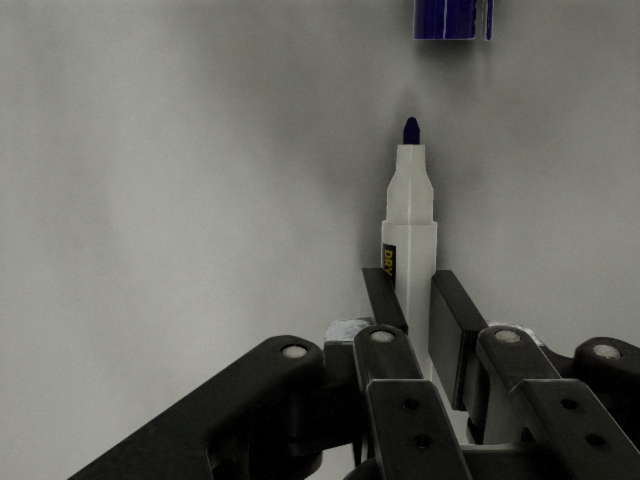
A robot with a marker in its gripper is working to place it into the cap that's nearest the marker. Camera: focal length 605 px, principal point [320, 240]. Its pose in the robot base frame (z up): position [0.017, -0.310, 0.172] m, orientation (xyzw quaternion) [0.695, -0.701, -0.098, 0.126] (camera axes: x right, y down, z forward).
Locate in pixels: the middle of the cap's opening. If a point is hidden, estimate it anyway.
[443, 39]
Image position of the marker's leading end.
[412, 116]
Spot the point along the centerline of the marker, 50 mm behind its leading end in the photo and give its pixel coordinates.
[407, 298]
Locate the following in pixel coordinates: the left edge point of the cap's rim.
[417, 39]
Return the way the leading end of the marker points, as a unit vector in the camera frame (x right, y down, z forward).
[0.00, -0.99, -0.15]
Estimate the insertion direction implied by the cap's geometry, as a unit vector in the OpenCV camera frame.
[-0.01, -0.95, -0.32]
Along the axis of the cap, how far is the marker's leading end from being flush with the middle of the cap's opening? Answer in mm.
19 mm
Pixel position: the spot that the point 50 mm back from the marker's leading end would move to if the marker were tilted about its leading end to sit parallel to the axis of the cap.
[406, 288]
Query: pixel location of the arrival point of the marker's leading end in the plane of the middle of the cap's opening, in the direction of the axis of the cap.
[414, 40]
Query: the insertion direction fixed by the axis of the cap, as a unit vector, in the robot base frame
[1.00, 0.01, 0.00]
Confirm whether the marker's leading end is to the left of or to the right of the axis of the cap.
Left
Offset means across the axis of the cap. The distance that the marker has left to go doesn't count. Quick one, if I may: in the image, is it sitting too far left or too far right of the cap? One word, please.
left
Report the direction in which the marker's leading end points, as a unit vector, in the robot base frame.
[0.99, -0.01, -0.17]
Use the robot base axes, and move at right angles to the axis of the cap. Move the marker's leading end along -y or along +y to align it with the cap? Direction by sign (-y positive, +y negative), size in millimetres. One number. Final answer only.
8
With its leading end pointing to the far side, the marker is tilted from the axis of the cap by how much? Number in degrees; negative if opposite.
10
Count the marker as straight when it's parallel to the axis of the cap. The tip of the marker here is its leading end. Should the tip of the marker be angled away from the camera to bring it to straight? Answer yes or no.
no
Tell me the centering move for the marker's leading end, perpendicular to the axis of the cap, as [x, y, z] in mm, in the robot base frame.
[0.1, -7.6, -0.6]
